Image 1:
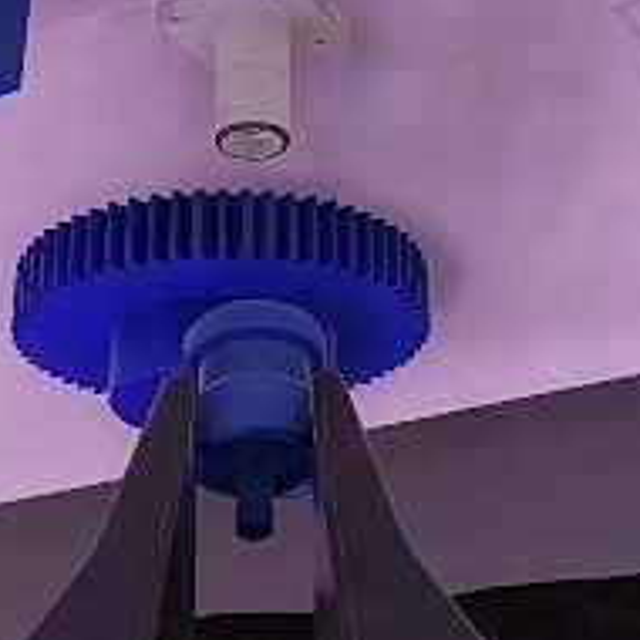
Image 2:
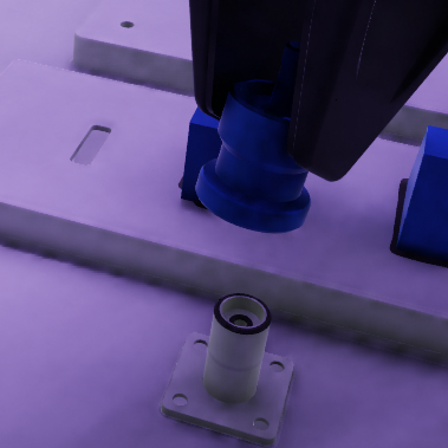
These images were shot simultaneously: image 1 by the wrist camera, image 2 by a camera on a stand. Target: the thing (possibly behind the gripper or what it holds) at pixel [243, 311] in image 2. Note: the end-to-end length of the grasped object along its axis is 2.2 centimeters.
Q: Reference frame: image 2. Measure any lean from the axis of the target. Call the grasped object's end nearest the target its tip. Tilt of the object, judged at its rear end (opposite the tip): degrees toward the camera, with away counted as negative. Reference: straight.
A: -11°

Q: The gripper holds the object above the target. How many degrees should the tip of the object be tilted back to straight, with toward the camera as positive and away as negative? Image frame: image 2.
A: -11°

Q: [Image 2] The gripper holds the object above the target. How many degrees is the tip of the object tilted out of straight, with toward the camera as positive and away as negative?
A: +11°

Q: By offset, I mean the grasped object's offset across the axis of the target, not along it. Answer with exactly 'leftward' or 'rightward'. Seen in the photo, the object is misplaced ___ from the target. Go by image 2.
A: leftward

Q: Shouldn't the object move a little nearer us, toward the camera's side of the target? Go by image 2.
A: No

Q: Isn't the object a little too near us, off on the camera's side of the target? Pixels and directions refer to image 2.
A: Yes

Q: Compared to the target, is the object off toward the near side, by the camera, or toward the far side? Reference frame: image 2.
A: Toward the near side, 3 mm.

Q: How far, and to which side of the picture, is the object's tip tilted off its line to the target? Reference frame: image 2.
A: 7° to the left

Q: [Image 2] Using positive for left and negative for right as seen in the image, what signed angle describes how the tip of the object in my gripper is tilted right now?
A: 7°

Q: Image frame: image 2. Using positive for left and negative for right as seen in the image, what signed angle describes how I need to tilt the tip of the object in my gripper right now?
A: -7°
